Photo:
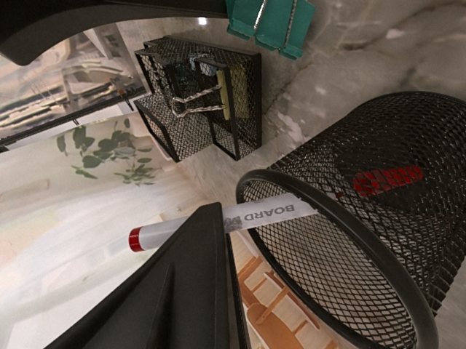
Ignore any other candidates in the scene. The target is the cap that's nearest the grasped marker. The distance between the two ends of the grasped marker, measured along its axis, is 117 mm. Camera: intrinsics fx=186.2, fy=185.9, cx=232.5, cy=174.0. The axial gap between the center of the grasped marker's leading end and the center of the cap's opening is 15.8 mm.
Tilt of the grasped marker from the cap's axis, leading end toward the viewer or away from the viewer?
Toward

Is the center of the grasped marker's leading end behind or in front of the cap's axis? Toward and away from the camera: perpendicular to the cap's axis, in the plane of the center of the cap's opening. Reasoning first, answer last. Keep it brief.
Leading end at [343, 193], cap at [362, 184]
Gap along the axis ≈ 15.8 mm
Pushed straight in, it lands at [370, 188]
Its miss has a component of 6.1 px toward the viewer
Scale that way ≈ 1.38 px/mm
Offset = 6.1 / 1.38 = 4.4 mm
=> In front

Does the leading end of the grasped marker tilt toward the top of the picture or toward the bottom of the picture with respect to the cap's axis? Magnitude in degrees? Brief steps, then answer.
Leading end at [343, 193]
50 mm back along its center line: [252, 214]
If it were straight, that would be at [253, 213]
The difference has a component of 0.9 px toward the bottom of the picture
At about 1.94 px/mm, that's 0.9 / 1.94 = 0.5 mm
Its rear end leans asin(0.5 / 50) = 1° that way, so its leading end points toward the top of the picture
=> 1° up

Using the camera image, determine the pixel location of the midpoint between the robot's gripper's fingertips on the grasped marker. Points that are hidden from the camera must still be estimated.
[213, 212]

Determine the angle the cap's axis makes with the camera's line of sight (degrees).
51

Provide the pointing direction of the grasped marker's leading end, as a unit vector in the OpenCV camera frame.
[0.97, -0.23, -0.03]
